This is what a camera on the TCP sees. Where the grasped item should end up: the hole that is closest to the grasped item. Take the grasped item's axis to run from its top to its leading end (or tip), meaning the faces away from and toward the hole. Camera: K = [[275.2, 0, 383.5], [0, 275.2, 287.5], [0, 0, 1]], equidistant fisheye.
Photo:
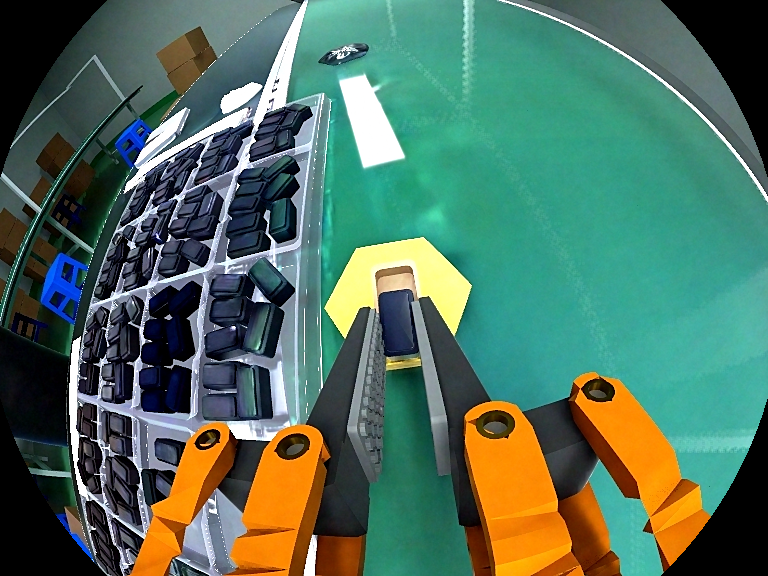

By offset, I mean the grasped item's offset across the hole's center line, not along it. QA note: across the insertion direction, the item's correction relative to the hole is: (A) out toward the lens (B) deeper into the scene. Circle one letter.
B
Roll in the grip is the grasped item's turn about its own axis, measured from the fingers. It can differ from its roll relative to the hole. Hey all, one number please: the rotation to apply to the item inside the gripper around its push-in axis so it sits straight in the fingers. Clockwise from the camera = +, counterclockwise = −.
-2°
